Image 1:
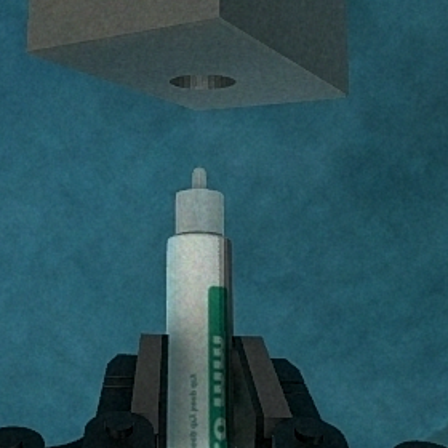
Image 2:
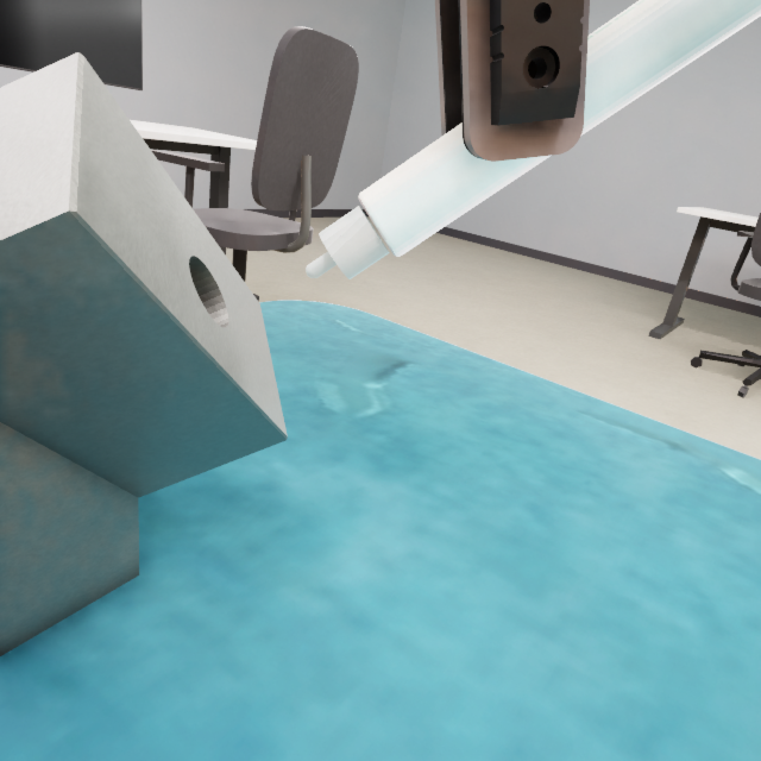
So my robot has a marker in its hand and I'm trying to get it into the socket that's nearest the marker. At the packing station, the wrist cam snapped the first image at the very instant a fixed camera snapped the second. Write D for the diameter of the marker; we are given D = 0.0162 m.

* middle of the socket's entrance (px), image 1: (202, 82)
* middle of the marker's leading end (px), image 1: (199, 167)
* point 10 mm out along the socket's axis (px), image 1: (202, 119)
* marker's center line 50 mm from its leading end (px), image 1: (199, 369)
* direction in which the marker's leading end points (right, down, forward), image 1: [0.03, -0.94, 0.35]
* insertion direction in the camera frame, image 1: [0.03, -0.99, 0.15]
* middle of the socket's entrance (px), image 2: (209, 292)
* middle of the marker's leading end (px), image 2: (307, 274)
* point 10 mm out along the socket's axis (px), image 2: (250, 275)
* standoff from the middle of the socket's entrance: 2.19 cm
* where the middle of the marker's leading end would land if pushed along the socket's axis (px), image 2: (219, 311)
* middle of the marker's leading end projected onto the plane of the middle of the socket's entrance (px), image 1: (200, 86)
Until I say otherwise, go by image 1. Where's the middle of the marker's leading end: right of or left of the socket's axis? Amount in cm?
left, 0.06 cm
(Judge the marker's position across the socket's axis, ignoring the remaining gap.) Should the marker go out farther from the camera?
No
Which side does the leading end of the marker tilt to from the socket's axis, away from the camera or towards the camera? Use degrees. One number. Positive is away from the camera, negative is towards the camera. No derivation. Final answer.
12
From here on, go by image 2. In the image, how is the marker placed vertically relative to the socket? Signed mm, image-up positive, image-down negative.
-4.7 mm
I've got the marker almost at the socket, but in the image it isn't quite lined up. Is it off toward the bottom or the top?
bottom
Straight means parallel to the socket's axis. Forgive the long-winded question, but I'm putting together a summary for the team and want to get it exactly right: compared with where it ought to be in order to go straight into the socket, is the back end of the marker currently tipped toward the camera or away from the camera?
Toward
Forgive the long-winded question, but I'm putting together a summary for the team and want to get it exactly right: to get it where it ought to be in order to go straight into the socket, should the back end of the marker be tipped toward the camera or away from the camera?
Away
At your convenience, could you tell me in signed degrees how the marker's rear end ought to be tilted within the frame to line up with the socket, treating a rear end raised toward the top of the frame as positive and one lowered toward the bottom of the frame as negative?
-11°
